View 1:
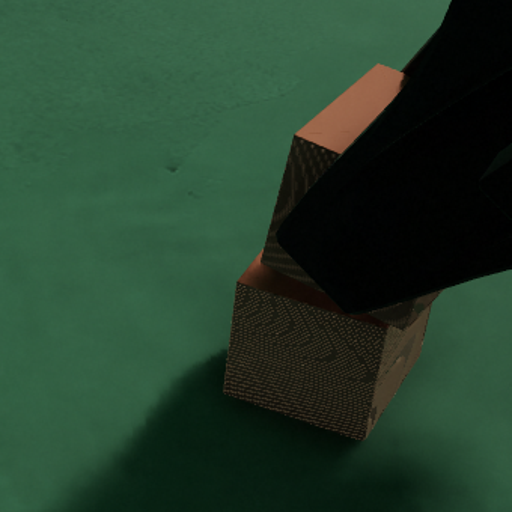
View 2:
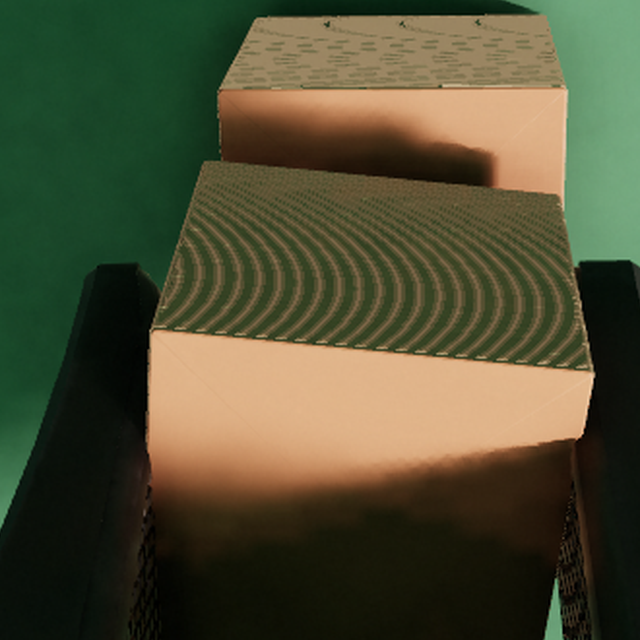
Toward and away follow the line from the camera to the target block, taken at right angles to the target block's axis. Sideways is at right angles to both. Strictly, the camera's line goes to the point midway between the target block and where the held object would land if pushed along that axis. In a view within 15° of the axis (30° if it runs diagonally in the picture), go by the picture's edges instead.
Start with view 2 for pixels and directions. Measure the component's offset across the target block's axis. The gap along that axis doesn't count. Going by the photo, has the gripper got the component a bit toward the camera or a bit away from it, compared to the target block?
A bit away from the camera, 6.0 mm.
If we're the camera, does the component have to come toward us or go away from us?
toward us
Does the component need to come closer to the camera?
Yes.
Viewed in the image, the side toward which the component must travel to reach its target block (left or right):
Right
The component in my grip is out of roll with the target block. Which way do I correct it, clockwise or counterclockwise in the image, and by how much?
Counterclockwise, by 7°.
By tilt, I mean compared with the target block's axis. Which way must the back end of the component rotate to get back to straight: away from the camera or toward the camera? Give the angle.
Toward the camera, 6°
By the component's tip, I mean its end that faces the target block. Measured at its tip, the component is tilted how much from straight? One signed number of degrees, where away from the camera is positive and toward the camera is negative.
-6°
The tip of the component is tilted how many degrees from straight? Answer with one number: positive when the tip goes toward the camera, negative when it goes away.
+6°
